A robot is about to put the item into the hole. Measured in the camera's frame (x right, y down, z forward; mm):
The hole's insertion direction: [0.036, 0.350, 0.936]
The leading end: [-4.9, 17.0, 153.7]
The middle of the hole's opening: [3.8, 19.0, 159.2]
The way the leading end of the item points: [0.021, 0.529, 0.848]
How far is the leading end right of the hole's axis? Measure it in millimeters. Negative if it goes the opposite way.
-8.4
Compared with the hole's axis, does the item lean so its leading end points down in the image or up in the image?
Down
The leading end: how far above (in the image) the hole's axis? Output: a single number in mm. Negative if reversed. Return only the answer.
0.0
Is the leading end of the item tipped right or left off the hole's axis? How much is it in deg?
1° left
